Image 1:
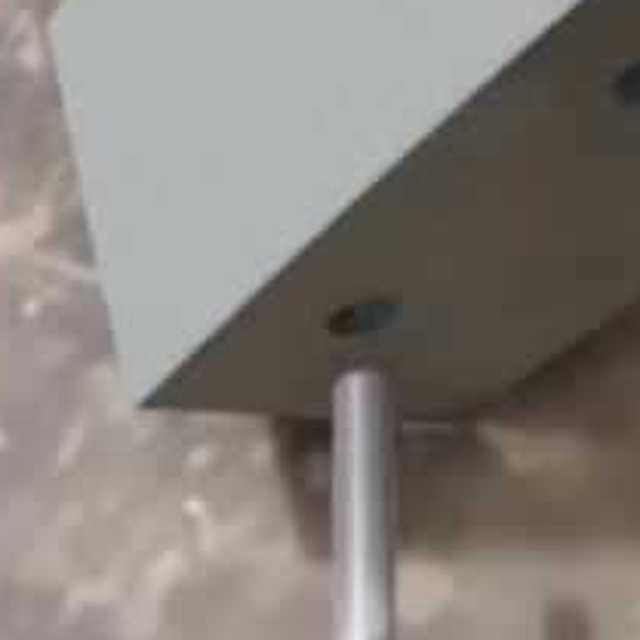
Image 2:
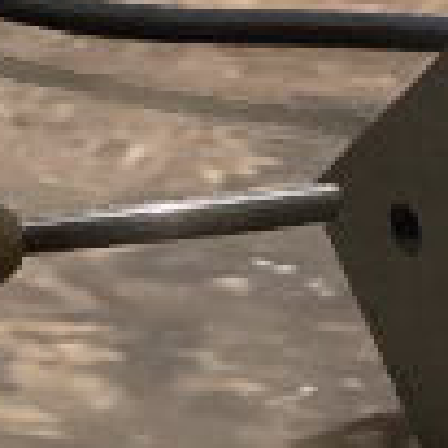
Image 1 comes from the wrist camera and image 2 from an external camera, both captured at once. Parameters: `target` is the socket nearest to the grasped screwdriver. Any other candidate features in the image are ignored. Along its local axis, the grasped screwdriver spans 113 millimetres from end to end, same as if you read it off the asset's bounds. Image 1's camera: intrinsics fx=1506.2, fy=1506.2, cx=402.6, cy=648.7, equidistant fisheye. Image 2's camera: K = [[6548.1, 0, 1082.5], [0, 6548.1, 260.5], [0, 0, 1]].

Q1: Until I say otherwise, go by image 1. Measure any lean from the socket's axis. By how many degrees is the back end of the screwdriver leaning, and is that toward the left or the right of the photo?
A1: 14°, toward the left.
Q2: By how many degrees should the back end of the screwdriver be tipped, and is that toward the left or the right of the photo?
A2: 14°, toward the right.
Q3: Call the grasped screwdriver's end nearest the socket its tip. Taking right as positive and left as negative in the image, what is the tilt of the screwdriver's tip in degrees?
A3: 14°
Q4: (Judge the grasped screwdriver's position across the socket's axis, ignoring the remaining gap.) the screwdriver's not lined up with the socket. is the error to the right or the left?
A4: to the left
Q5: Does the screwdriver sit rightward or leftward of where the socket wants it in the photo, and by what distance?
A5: Leftward, 1.4 mm
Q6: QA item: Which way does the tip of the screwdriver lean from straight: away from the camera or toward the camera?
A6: The tip leans 3° away from the camera.
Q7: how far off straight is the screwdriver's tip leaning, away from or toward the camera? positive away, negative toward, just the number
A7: +3°
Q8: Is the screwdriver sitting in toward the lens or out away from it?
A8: in
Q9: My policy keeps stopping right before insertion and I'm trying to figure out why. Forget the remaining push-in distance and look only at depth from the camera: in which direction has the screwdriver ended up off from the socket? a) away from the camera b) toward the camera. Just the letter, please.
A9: b
